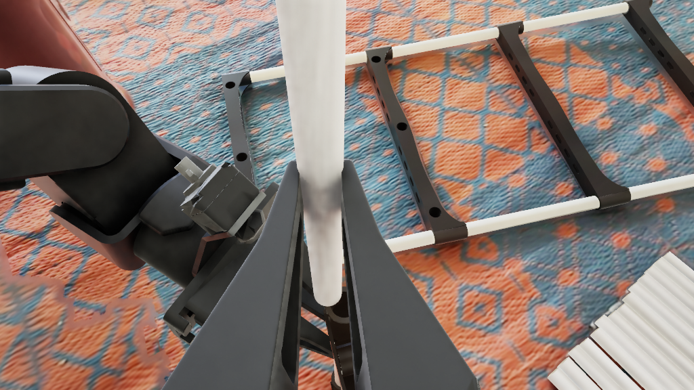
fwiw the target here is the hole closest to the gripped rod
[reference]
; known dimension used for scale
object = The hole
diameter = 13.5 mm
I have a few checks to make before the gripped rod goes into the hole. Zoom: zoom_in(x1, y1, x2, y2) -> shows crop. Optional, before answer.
zoom_in(270, 250, 370, 350)
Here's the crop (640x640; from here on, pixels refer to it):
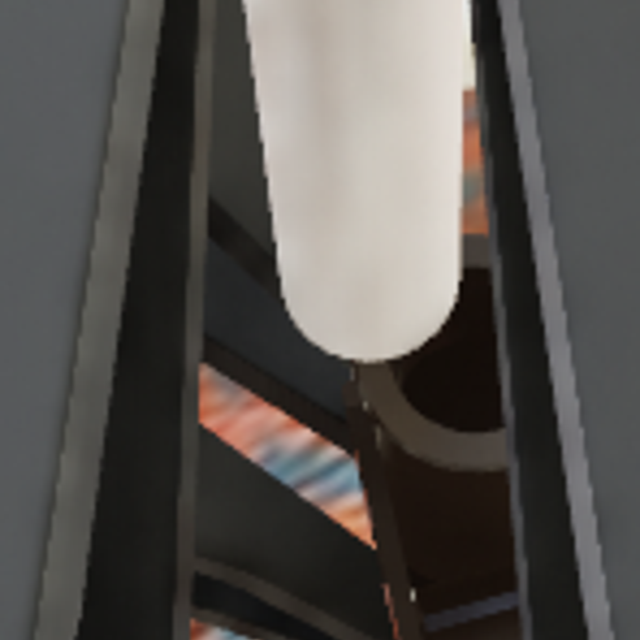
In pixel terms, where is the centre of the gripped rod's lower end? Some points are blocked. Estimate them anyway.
(370, 274)
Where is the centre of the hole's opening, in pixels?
(474, 348)
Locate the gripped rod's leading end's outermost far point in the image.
(368, 190)
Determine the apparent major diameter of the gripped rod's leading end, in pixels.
178
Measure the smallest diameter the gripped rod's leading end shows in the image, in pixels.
169
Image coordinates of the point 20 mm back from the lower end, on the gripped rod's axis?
(364, 174)
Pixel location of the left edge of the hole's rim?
(388, 351)
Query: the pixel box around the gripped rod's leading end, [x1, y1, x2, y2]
[282, 191, 457, 360]
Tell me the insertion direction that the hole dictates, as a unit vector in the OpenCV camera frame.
[-0.01, 0.54, 0.84]
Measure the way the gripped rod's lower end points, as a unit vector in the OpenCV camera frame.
[-0.01, 0.52, 0.85]
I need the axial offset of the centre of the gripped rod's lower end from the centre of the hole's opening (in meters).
0.0131
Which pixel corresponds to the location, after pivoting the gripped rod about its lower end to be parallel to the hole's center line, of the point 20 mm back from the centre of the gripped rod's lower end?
(362, 171)
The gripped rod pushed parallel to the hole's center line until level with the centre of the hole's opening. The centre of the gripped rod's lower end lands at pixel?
(374, 334)
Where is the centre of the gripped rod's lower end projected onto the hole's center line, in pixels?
(475, 289)
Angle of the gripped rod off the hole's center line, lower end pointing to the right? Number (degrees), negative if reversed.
0
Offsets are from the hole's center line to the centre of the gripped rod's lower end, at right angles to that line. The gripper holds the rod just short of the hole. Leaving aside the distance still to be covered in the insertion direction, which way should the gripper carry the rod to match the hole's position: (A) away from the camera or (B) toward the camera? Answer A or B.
B
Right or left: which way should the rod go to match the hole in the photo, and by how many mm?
Right, 7.9 mm
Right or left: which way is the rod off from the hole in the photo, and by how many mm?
Left, 7.9 mm
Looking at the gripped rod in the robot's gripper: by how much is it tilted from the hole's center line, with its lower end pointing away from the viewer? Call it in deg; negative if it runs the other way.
1
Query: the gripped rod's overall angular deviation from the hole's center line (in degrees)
1
